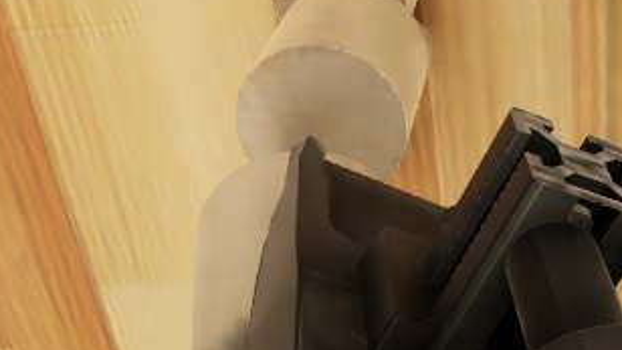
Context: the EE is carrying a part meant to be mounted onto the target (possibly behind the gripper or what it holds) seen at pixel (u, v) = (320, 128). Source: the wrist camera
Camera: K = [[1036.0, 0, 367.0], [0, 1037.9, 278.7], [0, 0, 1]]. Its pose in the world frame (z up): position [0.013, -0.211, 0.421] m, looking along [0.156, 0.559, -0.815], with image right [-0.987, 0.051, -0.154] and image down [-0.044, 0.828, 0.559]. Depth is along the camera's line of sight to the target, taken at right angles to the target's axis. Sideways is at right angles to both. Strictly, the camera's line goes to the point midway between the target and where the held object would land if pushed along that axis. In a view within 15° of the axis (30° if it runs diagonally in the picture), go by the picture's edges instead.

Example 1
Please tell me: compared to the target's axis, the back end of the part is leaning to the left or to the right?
Right
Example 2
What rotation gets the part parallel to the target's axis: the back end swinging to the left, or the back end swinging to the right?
Left
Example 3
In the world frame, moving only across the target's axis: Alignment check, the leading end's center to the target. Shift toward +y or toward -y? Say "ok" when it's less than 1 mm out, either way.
-y
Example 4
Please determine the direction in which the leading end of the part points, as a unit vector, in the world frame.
[0.26, -0.10, -0.96]
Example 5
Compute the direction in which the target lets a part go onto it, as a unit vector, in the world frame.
[0.00, 0.00, -1.00]
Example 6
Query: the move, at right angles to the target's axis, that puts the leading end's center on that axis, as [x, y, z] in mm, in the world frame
[2.9, -1.5, 0.0]
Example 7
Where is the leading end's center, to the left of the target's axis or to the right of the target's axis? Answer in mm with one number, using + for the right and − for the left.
3.3
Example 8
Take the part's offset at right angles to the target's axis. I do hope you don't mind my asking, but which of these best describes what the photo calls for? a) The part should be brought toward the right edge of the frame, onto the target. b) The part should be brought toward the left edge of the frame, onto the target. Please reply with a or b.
b
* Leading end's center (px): (300, 235)
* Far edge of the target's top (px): (292, 197)
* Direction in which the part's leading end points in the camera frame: [-0.11, -0.63, 0.77]
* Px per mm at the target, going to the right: 6.2
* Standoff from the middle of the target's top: 30.4 mm
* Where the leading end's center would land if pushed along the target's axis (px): (338, 136)
